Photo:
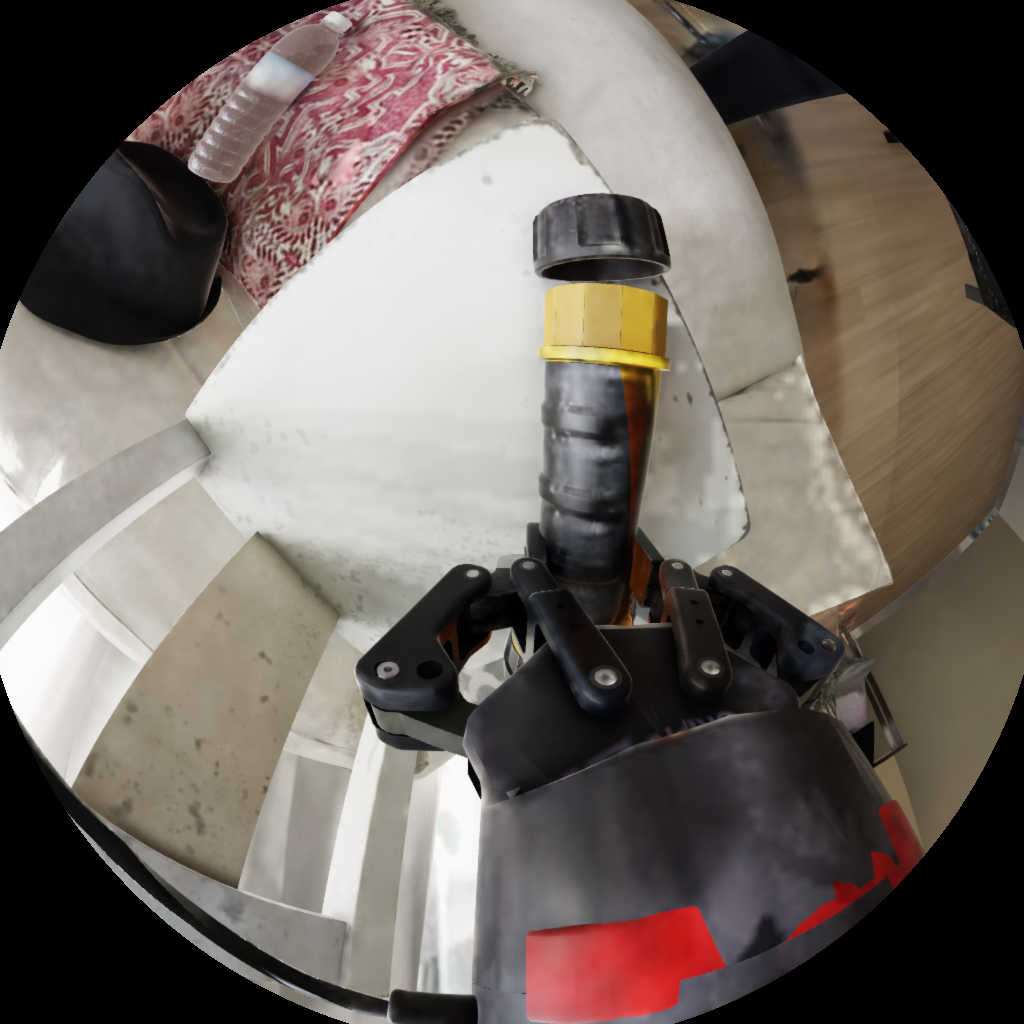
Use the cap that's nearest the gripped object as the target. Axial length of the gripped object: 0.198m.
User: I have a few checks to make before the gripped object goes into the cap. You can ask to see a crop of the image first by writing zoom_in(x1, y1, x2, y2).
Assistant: zoom_in(400, 240, 880, 720)
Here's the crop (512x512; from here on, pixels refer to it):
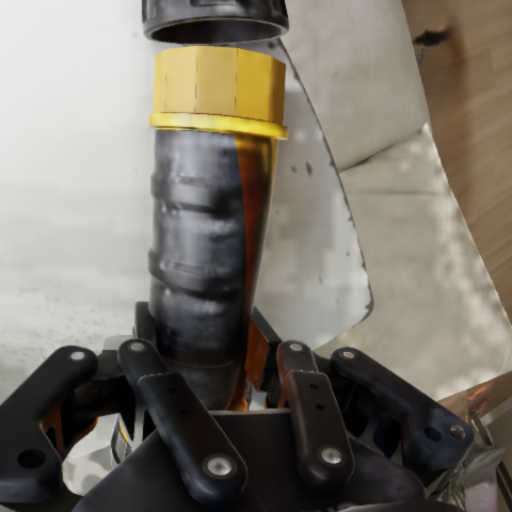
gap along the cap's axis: 10.9 mm
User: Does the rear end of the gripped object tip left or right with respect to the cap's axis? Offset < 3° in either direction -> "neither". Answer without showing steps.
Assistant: left
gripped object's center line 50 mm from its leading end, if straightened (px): [227, 195]
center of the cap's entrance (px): [216, 33]
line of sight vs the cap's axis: 79.5°
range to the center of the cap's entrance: 15.1 cm
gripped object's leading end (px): [220, 61]
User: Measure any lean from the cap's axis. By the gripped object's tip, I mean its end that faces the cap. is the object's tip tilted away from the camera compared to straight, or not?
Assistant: yes
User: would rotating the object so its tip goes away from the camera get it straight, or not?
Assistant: no
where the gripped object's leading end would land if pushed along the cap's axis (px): [218, 32]
